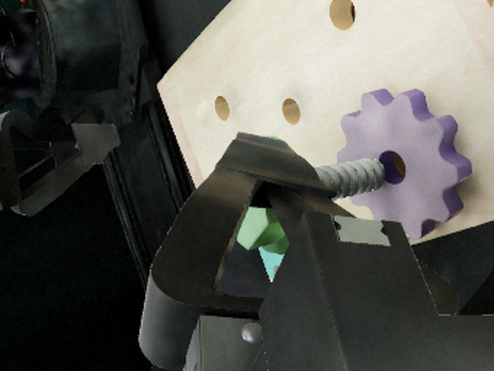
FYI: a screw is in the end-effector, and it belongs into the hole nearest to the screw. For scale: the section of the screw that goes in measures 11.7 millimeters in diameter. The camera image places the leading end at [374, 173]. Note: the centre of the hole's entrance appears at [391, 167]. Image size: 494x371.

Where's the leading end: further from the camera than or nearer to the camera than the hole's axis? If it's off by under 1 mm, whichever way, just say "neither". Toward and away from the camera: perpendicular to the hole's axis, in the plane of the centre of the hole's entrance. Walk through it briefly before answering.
Leading end at [374, 173], hole at [391, 167]
Gap along the axis ≈ 1.3 mm
Pushed straight in, it lands at [376, 172]
Its miss has a component of 15.6 px further from the camera
Scale that way ≈ 2.1 px/mm
Offset = 15.6 / 2.1 = 7.4 mm
So: Further

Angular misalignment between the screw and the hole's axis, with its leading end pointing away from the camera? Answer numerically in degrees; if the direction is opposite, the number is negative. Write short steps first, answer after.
If it were straight, the screw would be seen about 44° from end-on
It's seen about 42° from end-on
Its back end leans 44 - 42 = 2° nearer to the camera, so its leading end points further from the camera
So: 2

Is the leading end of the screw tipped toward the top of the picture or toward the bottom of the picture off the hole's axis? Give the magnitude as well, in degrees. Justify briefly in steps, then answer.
Leading end at [374, 173]
20 mm back along its center line: [333, 182]
If it were straight, that would be at [334, 190]
The difference has a component of 7.9 px toward the top of the picture
At about 3.08 px/mm, that's 7.9 / 3.08 = 2.6 mm
Its back end leans asin(2.6 / 20) = 7° that way, so its leading end points toward the bottom of the picture
So: Down, 7 degrees

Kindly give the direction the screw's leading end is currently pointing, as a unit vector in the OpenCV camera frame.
[0.72, -0.09, 0.69]
